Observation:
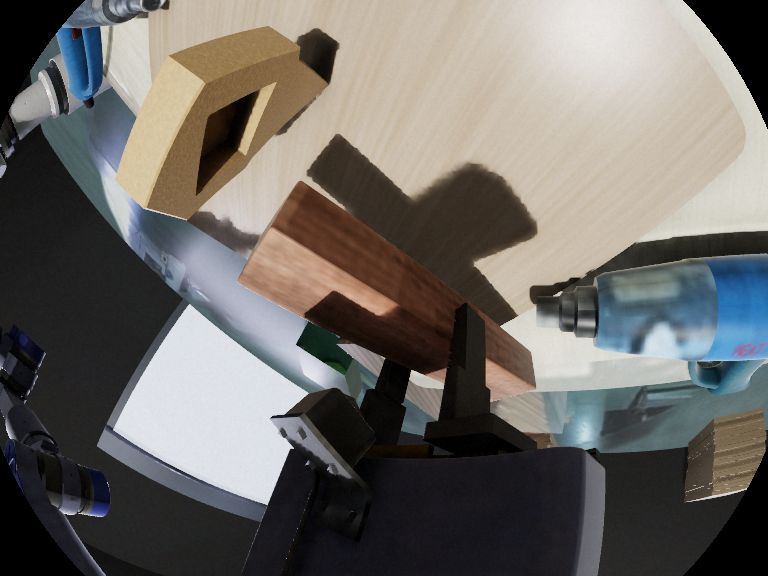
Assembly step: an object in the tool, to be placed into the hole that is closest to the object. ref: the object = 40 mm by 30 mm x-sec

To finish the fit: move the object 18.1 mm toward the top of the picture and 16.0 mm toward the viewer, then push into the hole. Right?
Not yet. Tilt the object's tail end 7° toward the bottom of the picture and 8° toward the viewer, pivoting on its leading end. Turn it 12° anticlockwise, as seen from its tail end. Then make that move, and guide it straight in.
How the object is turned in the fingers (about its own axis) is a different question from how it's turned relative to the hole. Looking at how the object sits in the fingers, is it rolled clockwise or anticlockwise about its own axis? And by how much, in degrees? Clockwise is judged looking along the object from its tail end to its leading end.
2° clockwise
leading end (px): (264, 231)
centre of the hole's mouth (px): (231, 139)
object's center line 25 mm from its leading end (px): (316, 263)
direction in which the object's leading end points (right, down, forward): [-0.75, -0.47, -0.47]
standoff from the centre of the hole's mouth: 30.1 mm
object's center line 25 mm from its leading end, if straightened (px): (312, 270)
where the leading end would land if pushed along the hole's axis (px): (210, 186)
